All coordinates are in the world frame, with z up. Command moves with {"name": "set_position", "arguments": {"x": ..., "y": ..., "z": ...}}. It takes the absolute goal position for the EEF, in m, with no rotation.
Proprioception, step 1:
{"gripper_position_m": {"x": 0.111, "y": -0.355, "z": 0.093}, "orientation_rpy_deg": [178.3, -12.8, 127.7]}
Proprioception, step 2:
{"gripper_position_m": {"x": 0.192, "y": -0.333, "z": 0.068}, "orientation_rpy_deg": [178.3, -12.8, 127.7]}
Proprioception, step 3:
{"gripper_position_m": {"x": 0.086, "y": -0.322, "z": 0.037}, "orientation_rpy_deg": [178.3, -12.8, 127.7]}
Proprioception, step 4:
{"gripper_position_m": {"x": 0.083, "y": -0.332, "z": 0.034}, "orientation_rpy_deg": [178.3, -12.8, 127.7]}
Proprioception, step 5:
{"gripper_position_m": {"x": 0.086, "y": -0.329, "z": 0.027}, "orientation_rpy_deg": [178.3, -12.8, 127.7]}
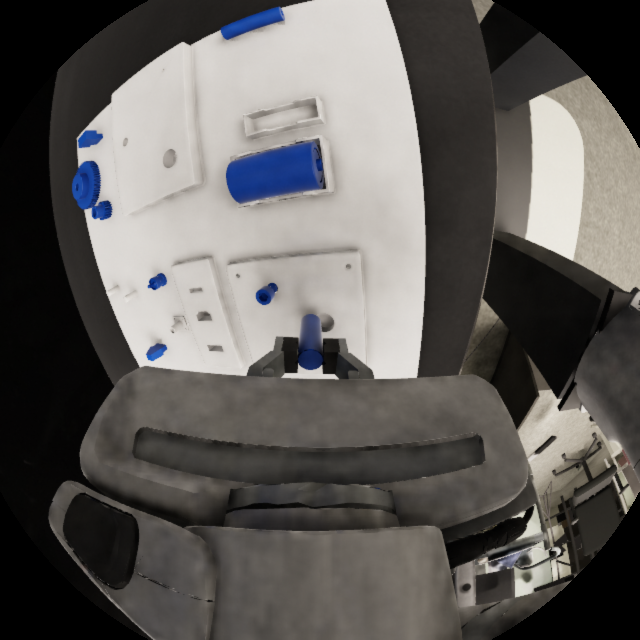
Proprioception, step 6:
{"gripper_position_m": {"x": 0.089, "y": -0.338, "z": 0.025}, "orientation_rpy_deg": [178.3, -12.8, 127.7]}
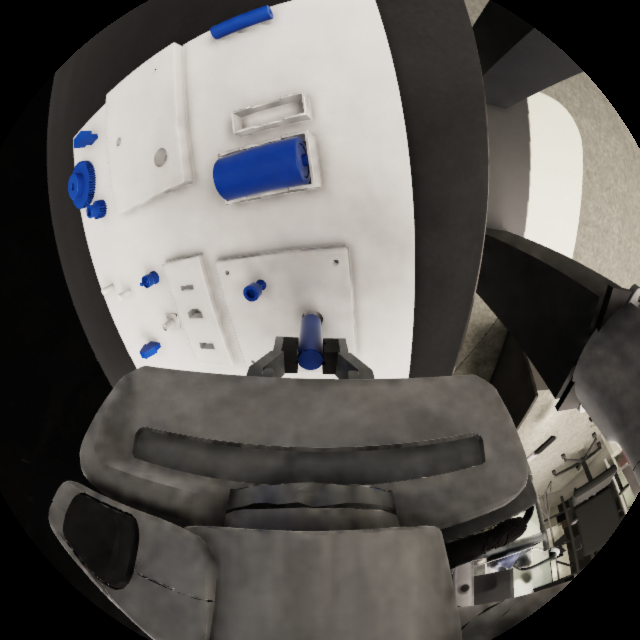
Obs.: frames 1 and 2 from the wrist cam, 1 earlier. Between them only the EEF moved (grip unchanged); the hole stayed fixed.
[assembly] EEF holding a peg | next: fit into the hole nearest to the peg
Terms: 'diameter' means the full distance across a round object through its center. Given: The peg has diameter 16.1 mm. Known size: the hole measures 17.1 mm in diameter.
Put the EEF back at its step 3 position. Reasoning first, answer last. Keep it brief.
Now at {"x": 0.089, "y": -0.338, "z": 0.025}
Move by {"x": -0.003, "y": 0.016, "z": 0.012}
x: 0.089 - 0.003 = 0.086
y: -0.338 + 0.016 = -0.322
z: 0.025 + 0.012 = 0.037
=> {"name": "set_position", "arguments": {"x": 0.086, "y": -0.322, "z": 0.037}}
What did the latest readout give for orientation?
[178.3, -12.8, 127.7]
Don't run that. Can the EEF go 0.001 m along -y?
{"name": "set_position", "arguments": {"x": 0.089, "y": -0.339, "z": 0.025}}
